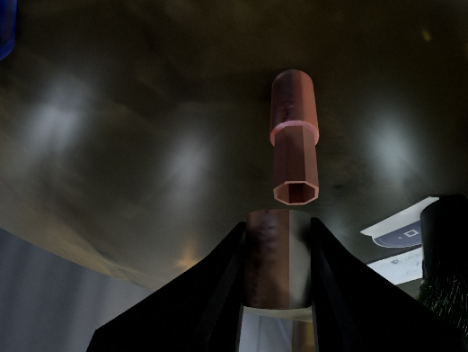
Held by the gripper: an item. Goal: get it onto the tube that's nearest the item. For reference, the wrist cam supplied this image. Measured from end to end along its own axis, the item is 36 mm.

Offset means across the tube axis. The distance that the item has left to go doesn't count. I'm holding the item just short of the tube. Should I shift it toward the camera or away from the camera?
I should shift it away from the camera.

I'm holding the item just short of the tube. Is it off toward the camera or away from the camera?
It's off toward the camera.

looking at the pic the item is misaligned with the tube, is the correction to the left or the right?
to the right

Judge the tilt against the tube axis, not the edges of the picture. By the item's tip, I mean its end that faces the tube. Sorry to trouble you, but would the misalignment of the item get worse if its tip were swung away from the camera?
No
